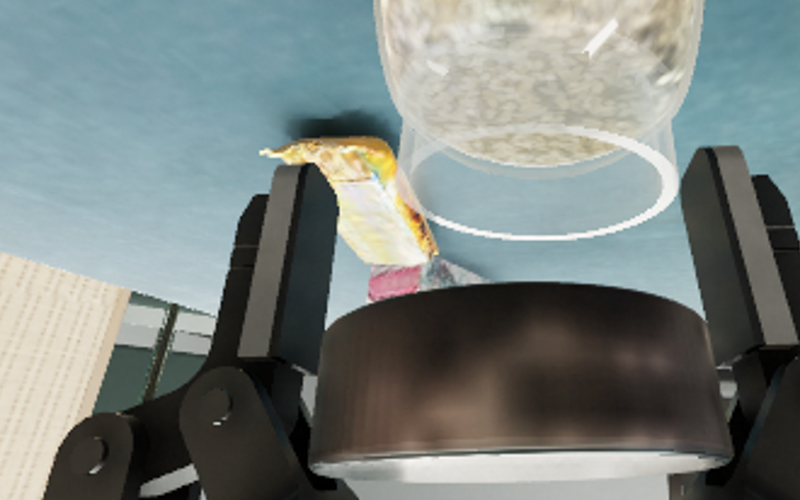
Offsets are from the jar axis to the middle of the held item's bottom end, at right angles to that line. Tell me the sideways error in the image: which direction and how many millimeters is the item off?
Left, 3.9 mm
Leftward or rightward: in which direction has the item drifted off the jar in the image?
Leftward
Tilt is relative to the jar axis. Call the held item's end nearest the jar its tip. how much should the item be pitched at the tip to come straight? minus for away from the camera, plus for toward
+4°
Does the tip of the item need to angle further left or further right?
Further right
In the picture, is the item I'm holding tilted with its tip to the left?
Yes
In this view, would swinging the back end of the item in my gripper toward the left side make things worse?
No
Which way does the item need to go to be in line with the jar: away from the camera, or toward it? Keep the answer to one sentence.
It needs to go away from the camera.
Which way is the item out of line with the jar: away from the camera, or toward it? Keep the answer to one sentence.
It is out of line toward the camera.
